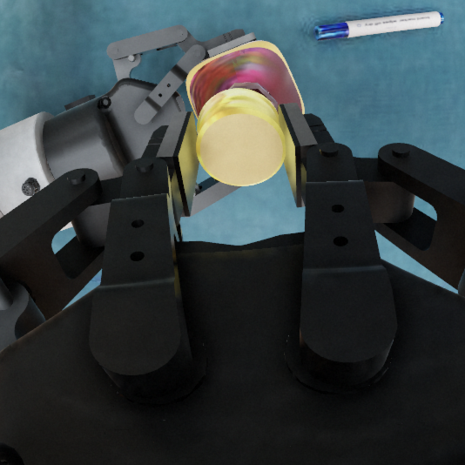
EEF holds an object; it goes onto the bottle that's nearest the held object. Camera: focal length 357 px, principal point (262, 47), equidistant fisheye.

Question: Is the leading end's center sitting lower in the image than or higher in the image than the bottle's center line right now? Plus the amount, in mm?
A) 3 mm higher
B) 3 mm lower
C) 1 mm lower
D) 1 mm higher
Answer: B
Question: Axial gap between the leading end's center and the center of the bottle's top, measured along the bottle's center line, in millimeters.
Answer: Hard to tell from nearly end-on: probably 0 to 15 mm. A look from the side would help.
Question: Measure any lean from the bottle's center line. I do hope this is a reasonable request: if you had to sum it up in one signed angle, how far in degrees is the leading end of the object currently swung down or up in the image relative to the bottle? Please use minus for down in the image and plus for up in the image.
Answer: +10.8°
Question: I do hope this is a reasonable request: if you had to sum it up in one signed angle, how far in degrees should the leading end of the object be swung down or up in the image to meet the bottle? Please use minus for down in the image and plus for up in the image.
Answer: -10.8°
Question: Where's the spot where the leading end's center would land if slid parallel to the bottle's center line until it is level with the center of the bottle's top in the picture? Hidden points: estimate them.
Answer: (238, 123)
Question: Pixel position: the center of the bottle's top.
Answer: (247, 115)
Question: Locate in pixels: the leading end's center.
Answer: (238, 126)
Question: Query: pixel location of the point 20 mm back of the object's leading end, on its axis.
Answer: (239, 147)
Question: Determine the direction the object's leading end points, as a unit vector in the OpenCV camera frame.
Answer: [-0.08, -0.16, 0.98]
